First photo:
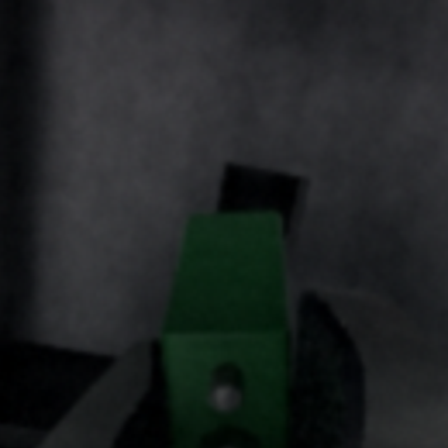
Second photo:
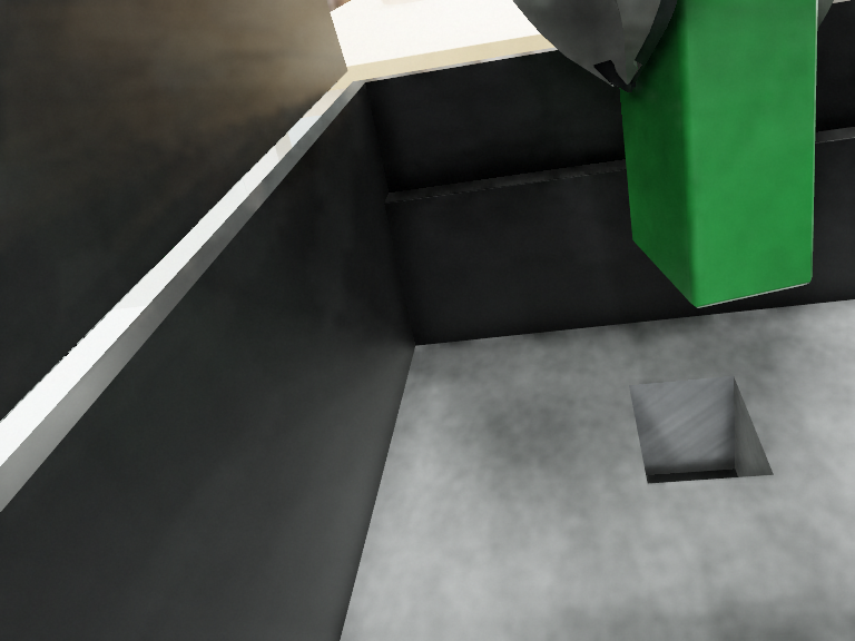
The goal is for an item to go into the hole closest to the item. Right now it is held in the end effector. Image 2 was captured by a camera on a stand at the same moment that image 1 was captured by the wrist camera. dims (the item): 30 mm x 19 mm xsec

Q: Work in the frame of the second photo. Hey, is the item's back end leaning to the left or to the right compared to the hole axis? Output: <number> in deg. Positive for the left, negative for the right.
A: +1

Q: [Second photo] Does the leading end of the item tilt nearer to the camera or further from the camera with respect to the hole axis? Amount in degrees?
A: 0 degrees

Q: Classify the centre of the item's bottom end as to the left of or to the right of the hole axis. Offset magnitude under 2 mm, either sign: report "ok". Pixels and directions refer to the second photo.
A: Right

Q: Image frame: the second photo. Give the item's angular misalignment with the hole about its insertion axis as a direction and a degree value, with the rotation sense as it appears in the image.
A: anticlockwise 12 deg

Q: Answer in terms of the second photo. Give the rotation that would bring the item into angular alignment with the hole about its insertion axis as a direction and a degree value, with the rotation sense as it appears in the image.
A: clockwise 12 deg

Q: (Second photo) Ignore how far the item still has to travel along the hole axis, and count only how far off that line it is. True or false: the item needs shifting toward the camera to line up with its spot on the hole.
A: False

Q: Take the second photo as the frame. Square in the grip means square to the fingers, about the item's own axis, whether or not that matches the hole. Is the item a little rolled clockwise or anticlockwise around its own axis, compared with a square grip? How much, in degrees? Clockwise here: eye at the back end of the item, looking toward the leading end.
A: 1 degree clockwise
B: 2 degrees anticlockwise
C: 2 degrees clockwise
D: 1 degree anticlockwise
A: B
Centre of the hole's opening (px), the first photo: (255, 232)
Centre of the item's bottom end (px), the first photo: (235, 279)
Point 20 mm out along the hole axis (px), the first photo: (254, 264)
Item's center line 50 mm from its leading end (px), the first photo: (228, 416)
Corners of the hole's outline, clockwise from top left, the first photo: (224, 161), (311, 177), (283, 297), (203, 283)
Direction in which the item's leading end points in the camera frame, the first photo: [0.03, -0.54, 0.84]
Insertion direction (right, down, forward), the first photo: [0.04, -0.54, 0.84]
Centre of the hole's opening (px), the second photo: (694, 425)
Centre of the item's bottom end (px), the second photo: (714, 262)
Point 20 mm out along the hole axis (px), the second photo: (689, 334)
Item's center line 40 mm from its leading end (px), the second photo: (705, 15)
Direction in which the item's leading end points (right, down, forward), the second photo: [0.19, 0.87, 0.45]
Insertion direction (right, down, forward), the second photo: [0.18, 0.88, 0.45]
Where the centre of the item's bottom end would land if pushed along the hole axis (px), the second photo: (719, 430)
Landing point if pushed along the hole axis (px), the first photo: (240, 221)

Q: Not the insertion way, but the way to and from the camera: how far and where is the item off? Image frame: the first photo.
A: 3 mm too close to the camera

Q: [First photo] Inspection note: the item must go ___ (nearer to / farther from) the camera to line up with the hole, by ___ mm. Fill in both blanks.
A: Farther from, 3 mm
